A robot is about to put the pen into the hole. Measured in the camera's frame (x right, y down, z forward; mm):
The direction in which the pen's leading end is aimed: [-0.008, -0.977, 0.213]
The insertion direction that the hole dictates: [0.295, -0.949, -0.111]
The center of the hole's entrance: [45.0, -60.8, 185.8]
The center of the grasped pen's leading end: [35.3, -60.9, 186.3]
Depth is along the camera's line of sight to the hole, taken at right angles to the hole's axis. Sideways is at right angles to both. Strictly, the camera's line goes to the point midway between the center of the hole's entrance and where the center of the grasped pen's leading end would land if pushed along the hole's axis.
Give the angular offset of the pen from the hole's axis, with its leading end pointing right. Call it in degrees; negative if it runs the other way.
-19

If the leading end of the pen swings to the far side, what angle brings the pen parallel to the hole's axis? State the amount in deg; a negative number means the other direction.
-17

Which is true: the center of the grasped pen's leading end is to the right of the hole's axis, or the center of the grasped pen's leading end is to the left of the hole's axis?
Left
